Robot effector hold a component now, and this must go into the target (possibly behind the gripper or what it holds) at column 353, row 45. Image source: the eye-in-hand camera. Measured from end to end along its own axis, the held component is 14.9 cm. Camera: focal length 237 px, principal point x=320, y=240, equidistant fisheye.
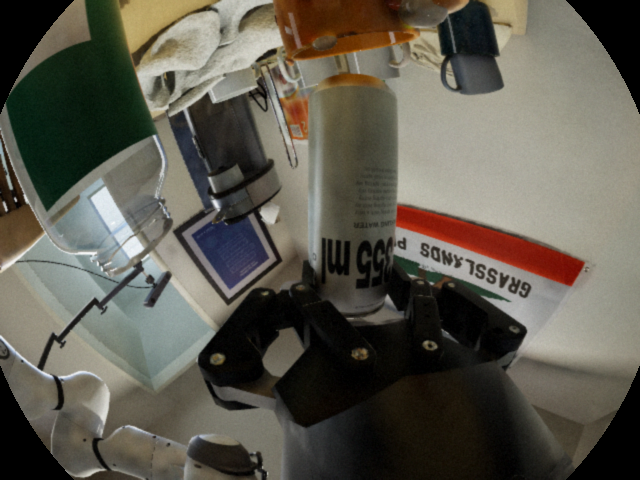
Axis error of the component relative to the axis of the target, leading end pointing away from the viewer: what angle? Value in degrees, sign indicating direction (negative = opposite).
+25
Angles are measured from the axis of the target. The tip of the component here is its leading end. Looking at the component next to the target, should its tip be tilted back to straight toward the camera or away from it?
Its tip should be tilted back toward the camera.
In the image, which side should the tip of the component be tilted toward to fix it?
Left
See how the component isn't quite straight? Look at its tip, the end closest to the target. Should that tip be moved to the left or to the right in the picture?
Left
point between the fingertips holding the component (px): x=348, y=269
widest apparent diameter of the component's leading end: 71 px
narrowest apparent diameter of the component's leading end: 26 px
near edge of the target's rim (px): x=352, y=34
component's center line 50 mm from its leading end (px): x=353, y=158
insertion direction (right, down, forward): [-0.26, -0.77, -0.58]
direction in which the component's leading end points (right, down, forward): [0.00, -0.97, -0.25]
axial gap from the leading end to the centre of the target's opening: 29 mm
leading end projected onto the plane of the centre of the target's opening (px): x=342, y=47
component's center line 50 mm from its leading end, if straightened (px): x=367, y=154
